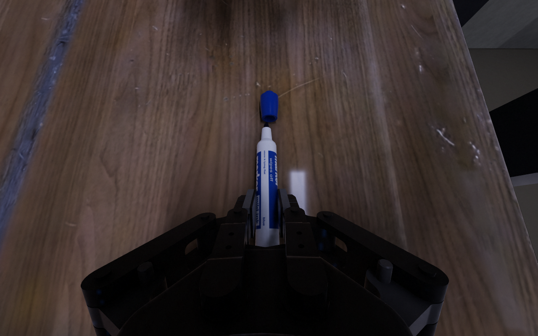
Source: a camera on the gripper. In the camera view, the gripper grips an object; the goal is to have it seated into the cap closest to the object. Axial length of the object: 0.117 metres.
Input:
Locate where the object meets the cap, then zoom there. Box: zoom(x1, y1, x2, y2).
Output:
zoom(220, 80, 320, 180)
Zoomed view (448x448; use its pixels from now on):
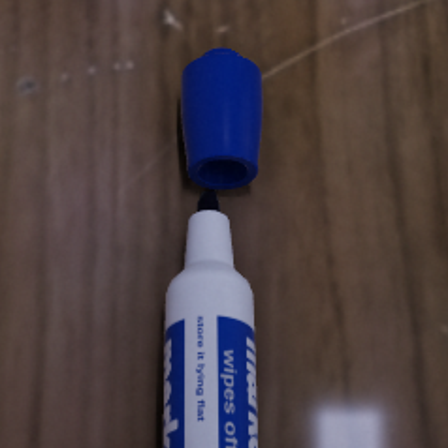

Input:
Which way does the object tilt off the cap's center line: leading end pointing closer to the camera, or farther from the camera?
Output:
Farther

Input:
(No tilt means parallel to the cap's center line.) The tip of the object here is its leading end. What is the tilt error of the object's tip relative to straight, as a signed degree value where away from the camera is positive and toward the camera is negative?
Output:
+7°

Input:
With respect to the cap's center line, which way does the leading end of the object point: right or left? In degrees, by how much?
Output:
0°

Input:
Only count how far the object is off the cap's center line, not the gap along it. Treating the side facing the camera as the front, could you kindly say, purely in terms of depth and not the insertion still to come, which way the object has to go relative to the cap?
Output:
Toward the front

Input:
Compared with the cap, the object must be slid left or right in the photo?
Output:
Right

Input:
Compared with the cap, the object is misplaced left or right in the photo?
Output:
Left

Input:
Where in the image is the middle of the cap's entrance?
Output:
(222, 173)

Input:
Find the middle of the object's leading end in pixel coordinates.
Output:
(205, 189)

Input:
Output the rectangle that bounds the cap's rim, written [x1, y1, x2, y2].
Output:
[198, 160, 247, 185]

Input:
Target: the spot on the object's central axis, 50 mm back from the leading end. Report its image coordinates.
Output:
(207, 400)

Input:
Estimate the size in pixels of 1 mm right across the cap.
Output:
4.6

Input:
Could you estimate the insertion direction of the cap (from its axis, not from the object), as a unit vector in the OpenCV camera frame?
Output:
[-0.01, -0.97, 0.26]

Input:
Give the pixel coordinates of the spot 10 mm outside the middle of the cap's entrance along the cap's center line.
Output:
(223, 215)

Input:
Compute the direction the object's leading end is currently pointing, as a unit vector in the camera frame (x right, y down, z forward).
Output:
[-0.01, -0.92, 0.38]

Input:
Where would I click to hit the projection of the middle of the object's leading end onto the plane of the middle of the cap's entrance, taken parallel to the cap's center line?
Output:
(205, 181)

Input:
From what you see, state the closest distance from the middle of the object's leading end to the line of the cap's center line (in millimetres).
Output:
5 mm
